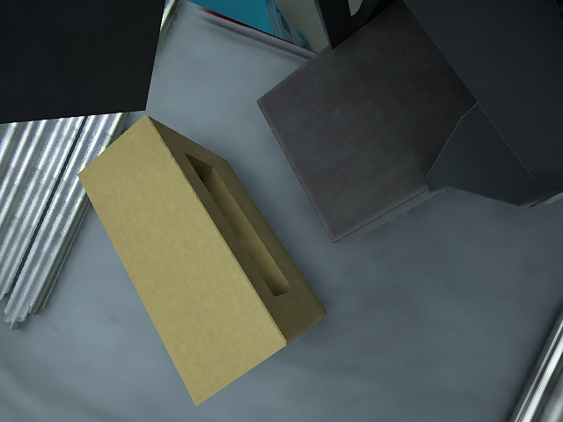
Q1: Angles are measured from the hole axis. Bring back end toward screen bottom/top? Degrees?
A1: Toward screen top, 4°
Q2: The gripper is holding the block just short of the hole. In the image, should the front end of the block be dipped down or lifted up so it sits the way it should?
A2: down
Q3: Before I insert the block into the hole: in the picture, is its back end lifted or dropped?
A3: Dropped
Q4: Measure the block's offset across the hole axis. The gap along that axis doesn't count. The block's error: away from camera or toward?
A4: Away from the camera.
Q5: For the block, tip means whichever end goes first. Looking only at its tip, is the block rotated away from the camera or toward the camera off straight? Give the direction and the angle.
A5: Away from the camera, 9°
